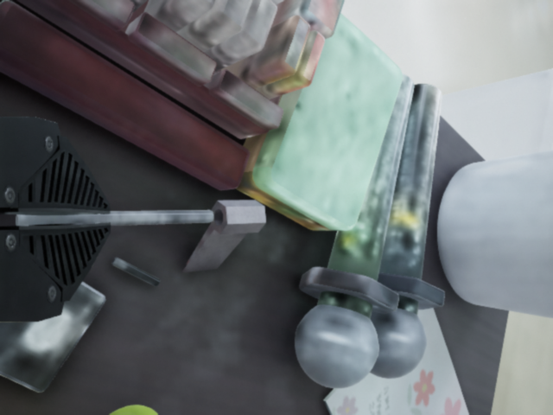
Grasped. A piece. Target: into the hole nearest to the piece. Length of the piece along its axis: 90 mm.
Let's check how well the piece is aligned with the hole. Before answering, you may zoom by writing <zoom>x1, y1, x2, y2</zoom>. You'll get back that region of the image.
<zoom>160, 180, 260, 280</zoom>
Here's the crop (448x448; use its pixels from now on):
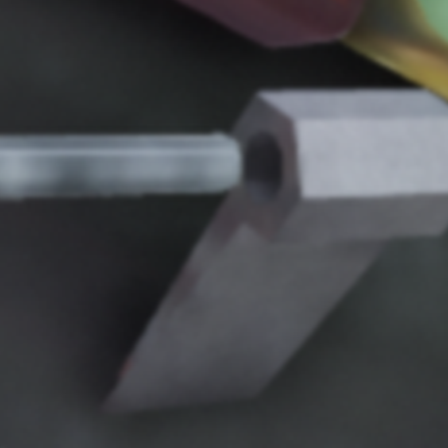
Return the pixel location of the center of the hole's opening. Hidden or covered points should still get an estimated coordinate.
[262, 167]
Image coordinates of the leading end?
[229, 162]
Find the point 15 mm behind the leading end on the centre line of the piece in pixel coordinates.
[113, 165]
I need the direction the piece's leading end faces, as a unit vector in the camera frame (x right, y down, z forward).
[0.77, -0.01, 0.64]
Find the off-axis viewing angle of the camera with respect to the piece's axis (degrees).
58
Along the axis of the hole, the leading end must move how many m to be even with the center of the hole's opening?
0.006 m
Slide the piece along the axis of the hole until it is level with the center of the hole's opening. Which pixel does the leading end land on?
[277, 161]
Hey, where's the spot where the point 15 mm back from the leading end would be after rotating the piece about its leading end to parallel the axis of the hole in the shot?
[112, 166]
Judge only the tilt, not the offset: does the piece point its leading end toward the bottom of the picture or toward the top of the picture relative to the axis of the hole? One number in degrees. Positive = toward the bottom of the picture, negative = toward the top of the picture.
0
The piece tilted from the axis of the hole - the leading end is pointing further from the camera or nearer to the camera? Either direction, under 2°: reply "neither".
neither
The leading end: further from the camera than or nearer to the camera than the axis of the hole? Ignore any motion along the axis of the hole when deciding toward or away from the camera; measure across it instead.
nearer
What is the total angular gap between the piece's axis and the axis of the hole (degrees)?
1
